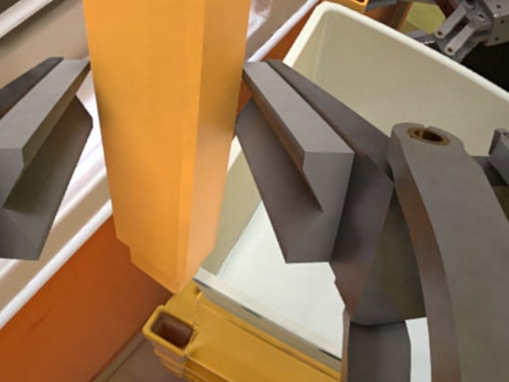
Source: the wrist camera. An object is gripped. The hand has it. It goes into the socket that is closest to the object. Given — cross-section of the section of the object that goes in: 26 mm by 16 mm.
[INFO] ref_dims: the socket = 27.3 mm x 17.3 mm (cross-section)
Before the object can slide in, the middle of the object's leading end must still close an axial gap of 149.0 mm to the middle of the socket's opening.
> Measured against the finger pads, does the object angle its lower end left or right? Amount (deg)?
1 deg right
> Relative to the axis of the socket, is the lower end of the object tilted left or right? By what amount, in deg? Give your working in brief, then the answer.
Lower end at [164, 264]
50 mm back along its center line: [164, 190]
If it were straight, that would be at [159, 219]
The difference has a component of 4.7 px right
At about 3.15 px/mm, that's 4.7 / 3.15 = 1.5 mm
Its tail end leans asin(1.5 / 50) = 2° that way, so its lower end points left
Final answer: 2 deg left
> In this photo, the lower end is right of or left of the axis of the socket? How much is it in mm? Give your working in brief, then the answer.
Lower end at [164, 264], socket at [170, 330]
Gap along the axis ≈ 149.0 mm
Pushed straight in, it lands at [170, 320]
Its miss has a component of 0.2 px left
Scale that way ≈ 1.37 px/mm
Offset = 0.2 / 1.37 = 0.1 mm
Final answer: 0.1 mm left
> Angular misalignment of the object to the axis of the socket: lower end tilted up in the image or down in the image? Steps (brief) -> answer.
Lower end at [164, 264]
50 mm back along its center line: [164, 190]
If it were straight, that would be at [159, 219]
The difference has a component of 30.0 px up in the image
At about 2.87 px/mm, that's 30.0 / 2.87 = 10.5 mm
Its tail end leans asin(10.5 / 50) = 12° that way, so its lower end points down in the image
Final answer: down
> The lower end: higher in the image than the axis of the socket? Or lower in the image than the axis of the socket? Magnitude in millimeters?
7.4 mm higher
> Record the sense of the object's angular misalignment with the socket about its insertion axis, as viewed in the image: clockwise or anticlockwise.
clockwise
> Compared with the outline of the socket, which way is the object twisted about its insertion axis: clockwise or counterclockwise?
It's twisted clockwise.
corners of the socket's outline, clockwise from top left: [161, 311], [192, 330], [180, 349], [148, 330]
